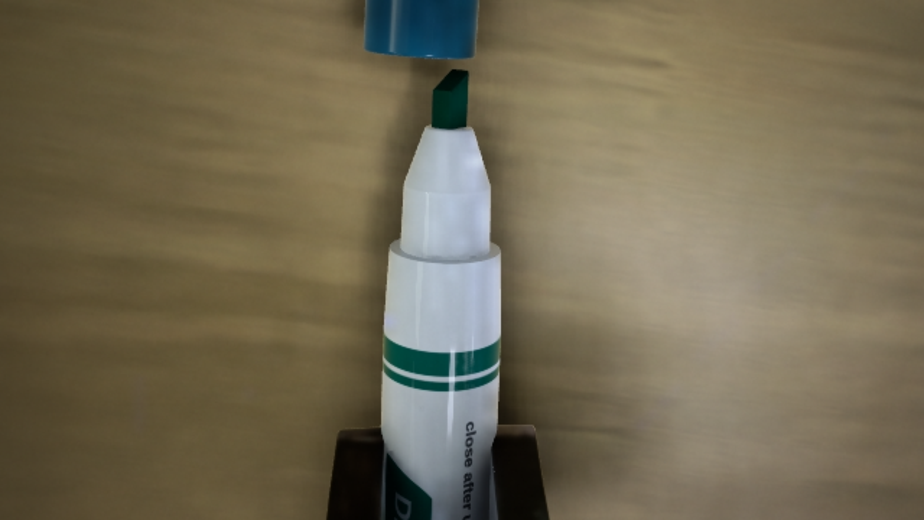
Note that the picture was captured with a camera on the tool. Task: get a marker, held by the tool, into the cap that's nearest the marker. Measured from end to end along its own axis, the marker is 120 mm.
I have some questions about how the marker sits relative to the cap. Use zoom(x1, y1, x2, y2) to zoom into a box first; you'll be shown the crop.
zoom(270, 0, 600, 330)
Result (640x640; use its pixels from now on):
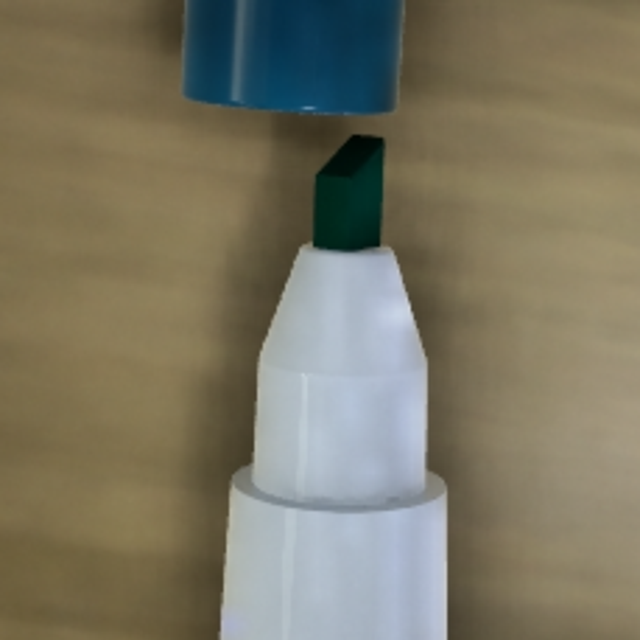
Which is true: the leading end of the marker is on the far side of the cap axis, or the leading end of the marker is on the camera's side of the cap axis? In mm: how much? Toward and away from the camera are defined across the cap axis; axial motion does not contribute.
Can't tell exactly from this view: somewhere between 9.0 mm to the camera's side and 5.0 mm to the far side. I'd look again from closer, or from another side.
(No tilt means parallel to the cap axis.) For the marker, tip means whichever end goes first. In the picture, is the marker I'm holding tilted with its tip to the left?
Yes
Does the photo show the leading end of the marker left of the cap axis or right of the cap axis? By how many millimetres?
Right, 4.8 mm
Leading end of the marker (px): [357, 136]
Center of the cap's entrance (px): [289, 105]
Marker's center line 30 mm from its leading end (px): [343, 550]
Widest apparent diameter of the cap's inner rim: 191 px
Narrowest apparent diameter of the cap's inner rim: 11 px
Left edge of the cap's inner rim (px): [193, 98]
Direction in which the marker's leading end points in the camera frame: [0.04, -0.96, -0.28]
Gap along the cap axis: 1.8 mm
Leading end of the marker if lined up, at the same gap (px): [288, 133]
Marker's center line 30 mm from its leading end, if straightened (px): [330, 549]
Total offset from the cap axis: 5.1 mm
